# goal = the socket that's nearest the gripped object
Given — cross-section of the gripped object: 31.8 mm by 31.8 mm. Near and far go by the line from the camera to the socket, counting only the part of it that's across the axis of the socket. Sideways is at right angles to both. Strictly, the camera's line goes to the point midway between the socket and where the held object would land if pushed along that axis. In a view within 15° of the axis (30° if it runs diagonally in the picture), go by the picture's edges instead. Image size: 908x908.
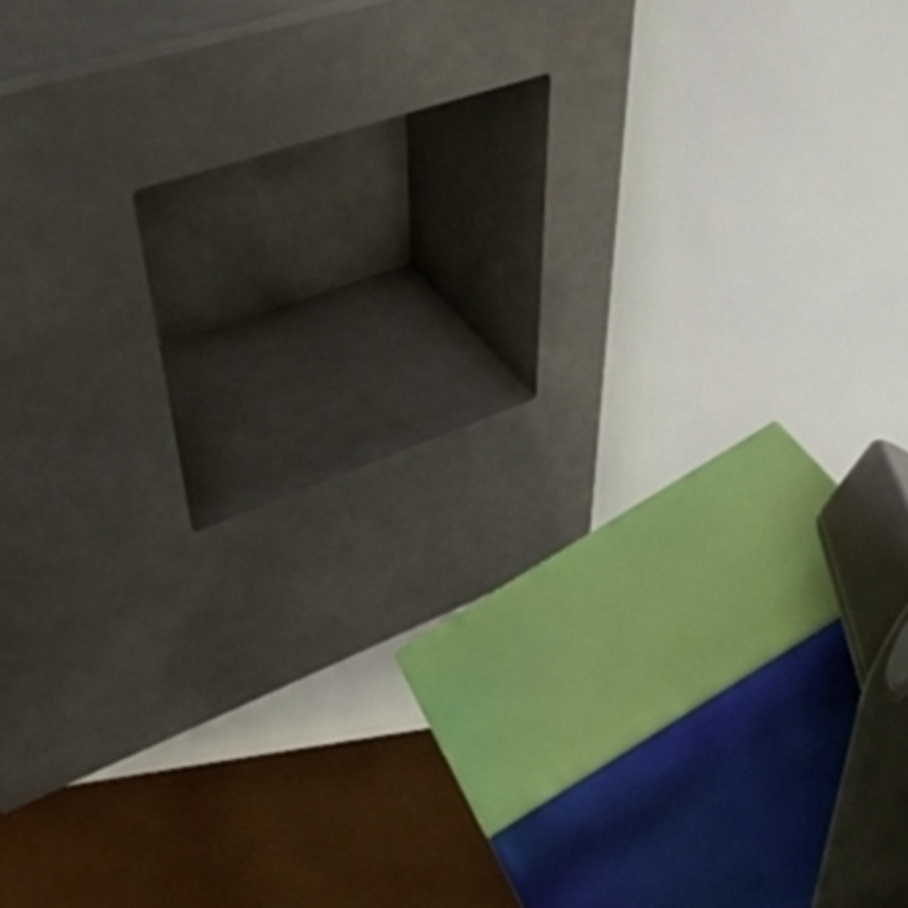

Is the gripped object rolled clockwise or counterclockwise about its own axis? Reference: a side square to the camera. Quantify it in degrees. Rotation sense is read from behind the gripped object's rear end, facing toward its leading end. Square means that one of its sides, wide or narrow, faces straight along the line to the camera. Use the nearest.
Clockwise, 4.4°
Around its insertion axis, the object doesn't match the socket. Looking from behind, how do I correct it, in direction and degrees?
Clockwise by 20.5°
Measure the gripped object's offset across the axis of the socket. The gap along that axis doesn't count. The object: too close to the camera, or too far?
Too far
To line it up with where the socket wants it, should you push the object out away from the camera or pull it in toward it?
Pull in
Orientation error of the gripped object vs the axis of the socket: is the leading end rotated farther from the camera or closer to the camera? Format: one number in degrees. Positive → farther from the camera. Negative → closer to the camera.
15.6
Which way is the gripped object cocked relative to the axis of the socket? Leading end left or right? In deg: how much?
Right, 4.4°
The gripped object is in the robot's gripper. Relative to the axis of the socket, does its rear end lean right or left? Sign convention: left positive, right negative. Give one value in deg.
4.4
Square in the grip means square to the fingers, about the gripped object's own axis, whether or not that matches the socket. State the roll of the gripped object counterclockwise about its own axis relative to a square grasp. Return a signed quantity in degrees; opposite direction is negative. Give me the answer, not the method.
-30.8
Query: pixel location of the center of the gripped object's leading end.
[660, 668]
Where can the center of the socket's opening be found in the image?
[365, 310]
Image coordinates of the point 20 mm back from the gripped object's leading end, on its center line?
[781, 842]
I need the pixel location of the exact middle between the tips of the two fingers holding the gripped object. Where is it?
[761, 820]
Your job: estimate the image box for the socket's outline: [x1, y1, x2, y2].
[131, 72, 550, 533]
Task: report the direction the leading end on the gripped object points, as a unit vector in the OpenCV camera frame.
[-0.44, -0.56, 0.70]
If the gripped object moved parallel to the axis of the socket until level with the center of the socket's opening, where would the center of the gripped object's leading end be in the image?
[436, 411]
